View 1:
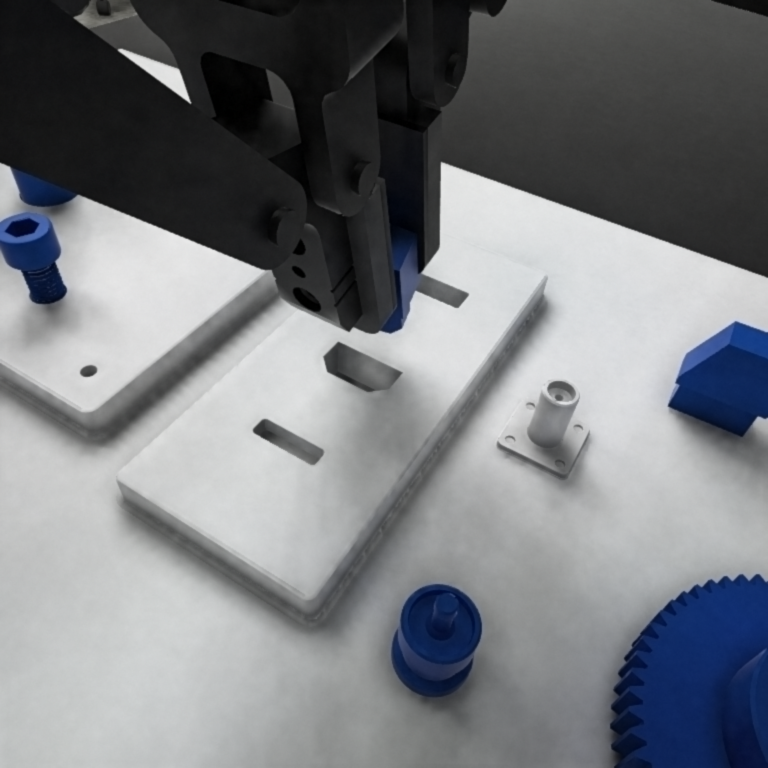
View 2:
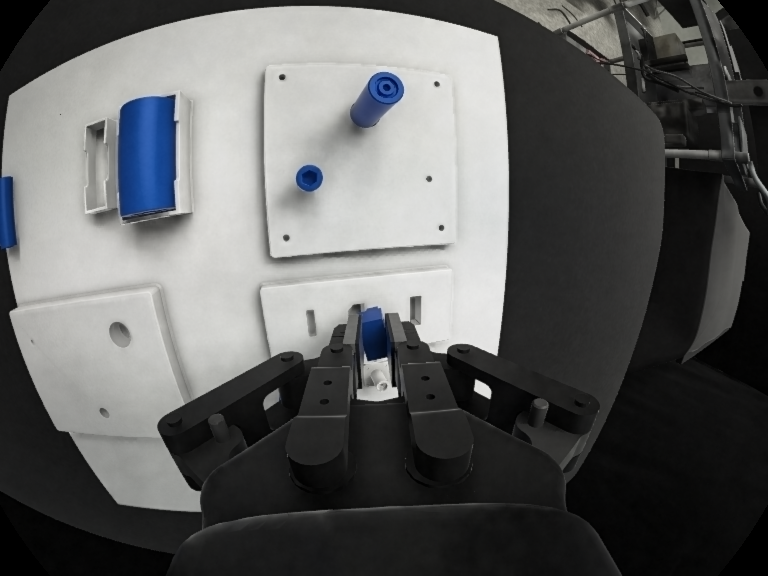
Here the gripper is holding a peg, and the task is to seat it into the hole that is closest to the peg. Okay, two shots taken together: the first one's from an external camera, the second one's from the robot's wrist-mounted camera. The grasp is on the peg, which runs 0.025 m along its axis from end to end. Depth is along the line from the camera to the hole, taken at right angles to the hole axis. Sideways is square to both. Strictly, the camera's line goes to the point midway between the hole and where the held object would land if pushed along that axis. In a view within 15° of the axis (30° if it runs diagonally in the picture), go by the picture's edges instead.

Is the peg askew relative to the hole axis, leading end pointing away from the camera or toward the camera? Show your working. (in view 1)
If it were straight, the peg would be seen about 49° from end-on
It's seen about 38° from end-on
Its rear end leans 49 - 38 = 11° toward the camera, so its leading end points away from the camera
Answer: Away
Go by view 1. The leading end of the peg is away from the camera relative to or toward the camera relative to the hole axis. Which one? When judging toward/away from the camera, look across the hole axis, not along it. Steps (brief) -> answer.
View 1: leading end at (371, 314), hole at (358, 368)
View 2: leading end at (373, 321), hole at (356, 319)
Let g be the gap along the axis, d the offset away from view 1's camera, and s the offset to the right in view 1
s ≈ 2.3 mm
In view 1 it looks 13.0 mm out along the axis: 0.69 g + 0.72 d - 0.01 s = 13.0
In view 2 it looks 8.0 mm across the axis (right is positive): 0.99 d + 0.12 s = 8.0
Solving: g = 10.7 mm, d = 7.8 mm
Answer: Away
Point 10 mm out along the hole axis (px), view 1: (360, 338)
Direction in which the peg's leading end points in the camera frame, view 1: [0.07, 0.52, 0.85]
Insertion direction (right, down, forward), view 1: [-0.06, 0.68, 0.73]
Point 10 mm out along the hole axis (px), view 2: (360, 325)
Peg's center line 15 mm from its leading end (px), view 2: (374, 332)
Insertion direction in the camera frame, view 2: [-0.28, -0.26, 0.92]
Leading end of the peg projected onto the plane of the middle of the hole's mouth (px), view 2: (369, 314)
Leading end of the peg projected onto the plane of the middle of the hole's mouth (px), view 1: (369, 346)
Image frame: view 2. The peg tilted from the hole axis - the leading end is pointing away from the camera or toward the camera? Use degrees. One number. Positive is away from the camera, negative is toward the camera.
7
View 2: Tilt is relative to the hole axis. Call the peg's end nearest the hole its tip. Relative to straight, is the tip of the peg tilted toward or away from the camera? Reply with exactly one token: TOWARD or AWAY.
AWAY
